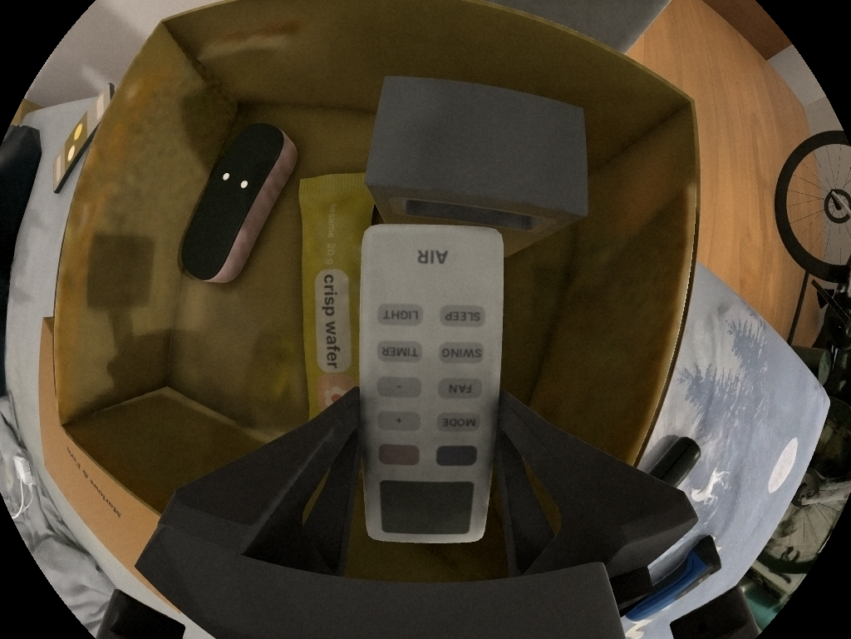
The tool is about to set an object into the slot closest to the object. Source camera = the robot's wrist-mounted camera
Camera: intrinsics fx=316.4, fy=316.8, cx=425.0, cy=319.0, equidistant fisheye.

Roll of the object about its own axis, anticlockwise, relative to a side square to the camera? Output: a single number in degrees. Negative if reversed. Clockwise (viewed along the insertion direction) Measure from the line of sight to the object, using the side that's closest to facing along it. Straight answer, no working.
-1

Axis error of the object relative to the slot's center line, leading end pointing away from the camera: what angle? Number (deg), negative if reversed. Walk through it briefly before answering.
If it were straight, the object would be seen about 77° from end-on
It's seen about 76° from end-on
Its back end leans 77 - 76 = 1° nearer to the camera, so its leading end points further from the camera
Answer: 1

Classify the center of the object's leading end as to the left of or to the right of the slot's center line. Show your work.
Leading end at (433, 228), slot at (472, 215)
Gap along the axis ≈ 7.6 mm
Pushed straight in, it lands at (435, 208)
Its miss has a component of 37.2 px to the left
Scale that way ≈ 2.81 px/mm
Offset = 37.2 / 2.81 = 13.2 mm
Answer: left

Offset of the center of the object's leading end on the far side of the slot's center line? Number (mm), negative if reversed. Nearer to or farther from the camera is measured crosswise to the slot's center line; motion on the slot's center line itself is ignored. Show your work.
Leading end at (433, 228), slot at (472, 215)
Gap along the axis ≈ 7.6 mm
Pushed straight in, it lands at (435, 208)
Its miss has a component of 3.2 px nearer to the camera
Scale that way ≈ 0.79 px/mm
Offset = 3.2 / 0.79 = 4.1 mm
Answer: -4.1

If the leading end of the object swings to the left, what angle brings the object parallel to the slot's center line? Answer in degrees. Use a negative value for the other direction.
-5

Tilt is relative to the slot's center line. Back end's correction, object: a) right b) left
b

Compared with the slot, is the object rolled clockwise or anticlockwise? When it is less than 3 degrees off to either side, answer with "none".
none
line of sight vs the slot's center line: 74 degrees
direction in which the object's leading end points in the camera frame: [0.02, -1.00, -0.04]
